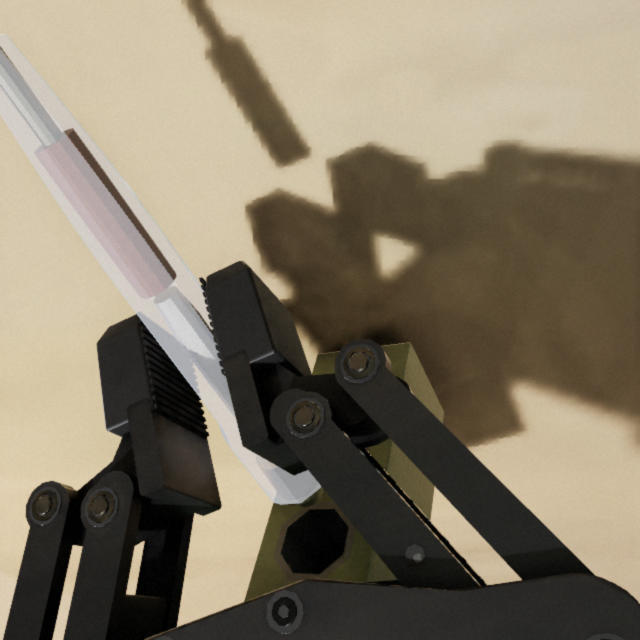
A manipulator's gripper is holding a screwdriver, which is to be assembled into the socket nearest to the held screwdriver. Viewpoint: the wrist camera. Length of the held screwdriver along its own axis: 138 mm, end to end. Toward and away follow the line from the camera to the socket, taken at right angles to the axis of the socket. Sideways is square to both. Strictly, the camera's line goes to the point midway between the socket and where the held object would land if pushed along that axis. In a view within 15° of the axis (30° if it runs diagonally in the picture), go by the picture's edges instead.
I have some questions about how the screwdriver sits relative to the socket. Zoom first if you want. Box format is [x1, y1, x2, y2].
[130, 330, 440, 640]
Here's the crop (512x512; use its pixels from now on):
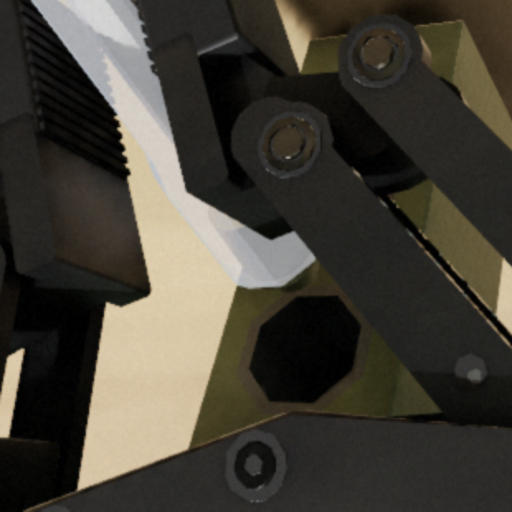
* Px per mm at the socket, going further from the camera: 6.7
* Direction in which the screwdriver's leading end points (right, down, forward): [0.44, 0.74, 0.51]
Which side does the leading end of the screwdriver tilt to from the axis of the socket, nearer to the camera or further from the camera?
Nearer
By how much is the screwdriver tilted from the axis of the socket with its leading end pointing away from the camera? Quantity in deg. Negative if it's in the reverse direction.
-6.4
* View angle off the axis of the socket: 38.8°
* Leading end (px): [298, 273]
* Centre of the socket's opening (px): [304, 347]
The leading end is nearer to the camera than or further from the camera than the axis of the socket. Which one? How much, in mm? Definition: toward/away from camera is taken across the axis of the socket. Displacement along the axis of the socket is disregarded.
Further, 2.8 mm
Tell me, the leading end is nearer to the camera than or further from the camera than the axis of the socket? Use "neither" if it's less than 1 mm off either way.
Further
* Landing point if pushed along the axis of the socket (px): [323, 306]
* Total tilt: 6.5°
